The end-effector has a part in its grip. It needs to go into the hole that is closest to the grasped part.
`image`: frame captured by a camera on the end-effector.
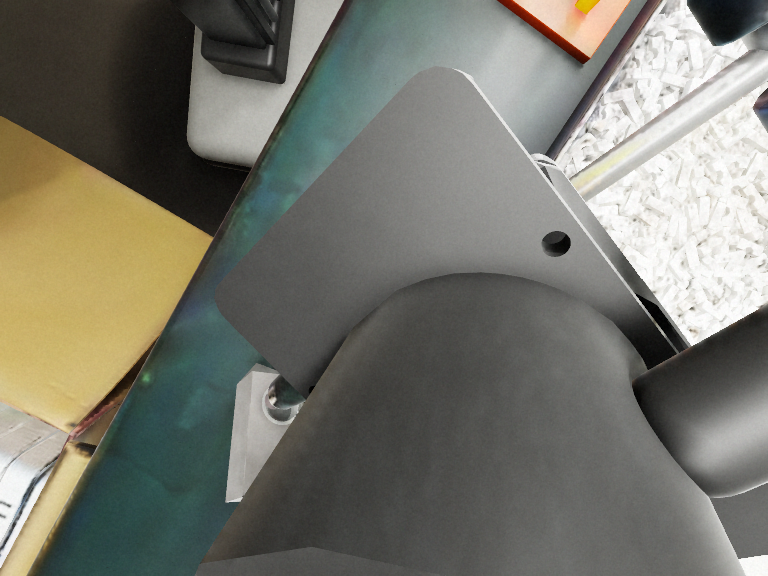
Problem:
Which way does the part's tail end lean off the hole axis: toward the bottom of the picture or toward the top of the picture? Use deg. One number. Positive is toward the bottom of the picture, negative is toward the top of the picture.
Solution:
-9
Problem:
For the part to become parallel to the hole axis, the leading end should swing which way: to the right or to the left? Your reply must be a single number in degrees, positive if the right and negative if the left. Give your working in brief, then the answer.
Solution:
Leading end at [271, 401]
50 mm back along its center line: [326, 363]
If it were straight, that would be at [311, 374]
The difference has a component of 16.0 px to the right
At about 1.84 px/mm, that's 16.0 / 1.84 = 8.7 mm
Its tail end leans asin(8.7 / 50) = 10° that way, so its leading end points to the left
Answer: 10
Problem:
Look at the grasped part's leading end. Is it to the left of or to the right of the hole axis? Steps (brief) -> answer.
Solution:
Leading end at [271, 401], hole at [282, 403]
Gap along the axis ≈ 3.1 mm
Pushed straight in, it lands at [269, 402]
Its miss has a component of 13.0 px to the left
Scale that way ≈ 1.64 px/mm
Offset = 13.0 / 1.64 = 7.9 mm
Answer: Left
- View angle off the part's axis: 40 deg
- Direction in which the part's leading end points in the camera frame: [-0.71, 0.53, 0.47]
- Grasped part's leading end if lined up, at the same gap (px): [284, 402]
